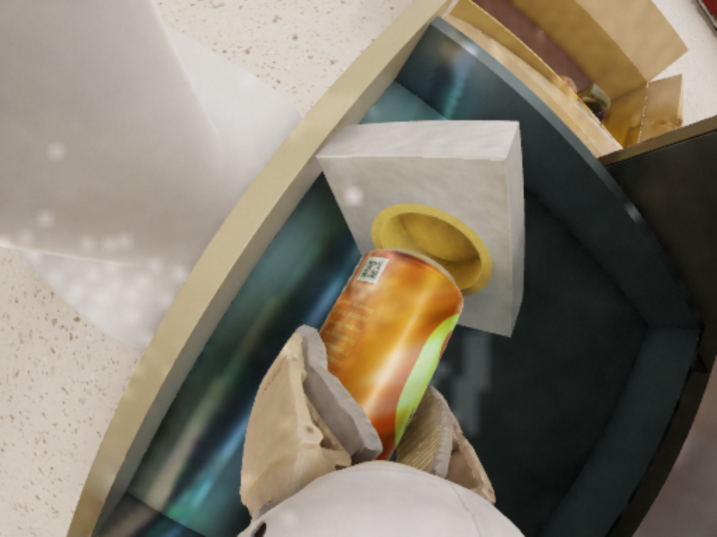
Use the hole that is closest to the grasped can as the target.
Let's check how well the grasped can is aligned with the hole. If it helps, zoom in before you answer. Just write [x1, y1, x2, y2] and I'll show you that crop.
[300, 180, 570, 450]
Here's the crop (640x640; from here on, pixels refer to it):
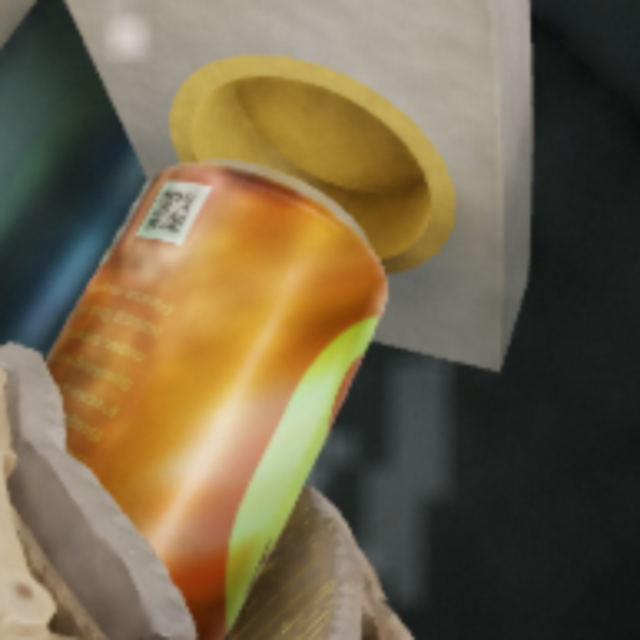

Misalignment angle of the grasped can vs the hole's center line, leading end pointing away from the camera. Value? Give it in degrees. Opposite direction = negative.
-11

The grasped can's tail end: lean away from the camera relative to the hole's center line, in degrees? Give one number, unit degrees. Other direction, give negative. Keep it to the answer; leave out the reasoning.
11

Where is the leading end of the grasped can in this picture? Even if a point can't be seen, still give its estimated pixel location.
[279, 215]

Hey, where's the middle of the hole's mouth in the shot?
[306, 177]

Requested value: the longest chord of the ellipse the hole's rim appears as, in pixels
258

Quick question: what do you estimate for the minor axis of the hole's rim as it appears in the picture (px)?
157

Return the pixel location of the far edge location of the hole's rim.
[274, 238]

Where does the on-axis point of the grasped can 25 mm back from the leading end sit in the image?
[236, 302]

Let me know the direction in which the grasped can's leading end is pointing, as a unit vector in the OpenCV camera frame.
[0.47, -0.82, 0.32]

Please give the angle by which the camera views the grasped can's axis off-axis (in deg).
67

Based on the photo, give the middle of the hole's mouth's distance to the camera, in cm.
21.5 cm

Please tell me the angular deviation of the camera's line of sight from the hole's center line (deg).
53

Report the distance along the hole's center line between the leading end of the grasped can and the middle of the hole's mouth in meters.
0.014 m

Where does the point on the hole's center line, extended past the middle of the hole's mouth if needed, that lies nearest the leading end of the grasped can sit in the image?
[285, 218]

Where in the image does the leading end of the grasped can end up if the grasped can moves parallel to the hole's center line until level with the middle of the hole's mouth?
[301, 174]
